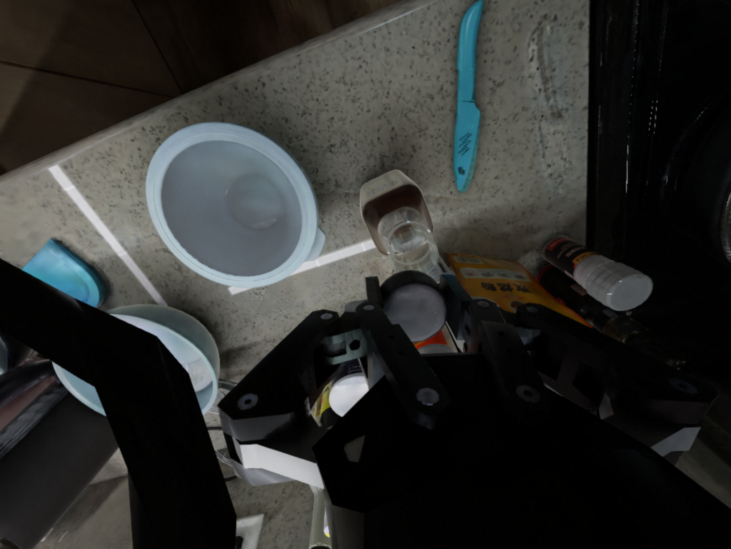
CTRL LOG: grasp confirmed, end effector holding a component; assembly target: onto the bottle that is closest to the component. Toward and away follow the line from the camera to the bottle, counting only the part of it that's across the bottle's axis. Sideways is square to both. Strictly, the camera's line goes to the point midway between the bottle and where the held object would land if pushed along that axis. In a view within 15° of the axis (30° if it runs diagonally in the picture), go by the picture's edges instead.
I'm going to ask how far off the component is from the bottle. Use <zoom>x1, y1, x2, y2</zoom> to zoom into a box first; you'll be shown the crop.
<zoom>310, 200, 470, 360</zoom>
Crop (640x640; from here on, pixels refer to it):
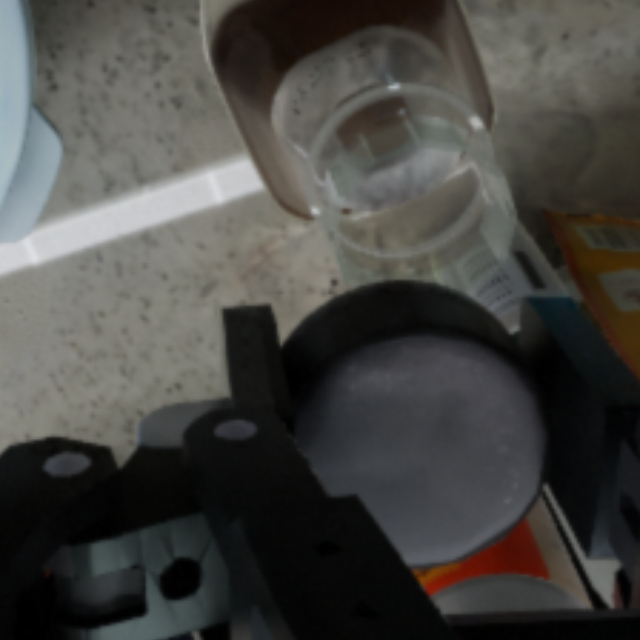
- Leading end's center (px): (395, 400)
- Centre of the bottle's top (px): (422, 229)
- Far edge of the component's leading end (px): (438, 505)
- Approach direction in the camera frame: [-0.03, -0.45, 0.89]
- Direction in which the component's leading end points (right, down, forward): [-0.03, -0.35, 0.94]
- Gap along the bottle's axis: 43.0 mm
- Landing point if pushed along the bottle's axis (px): (356, 278)

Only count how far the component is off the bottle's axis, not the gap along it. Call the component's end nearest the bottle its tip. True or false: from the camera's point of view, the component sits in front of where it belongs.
False

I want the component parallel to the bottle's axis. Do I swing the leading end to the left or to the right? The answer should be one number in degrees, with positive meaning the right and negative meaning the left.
2.1

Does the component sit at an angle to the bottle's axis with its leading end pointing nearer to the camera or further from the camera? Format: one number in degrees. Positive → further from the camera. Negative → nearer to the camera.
5.4
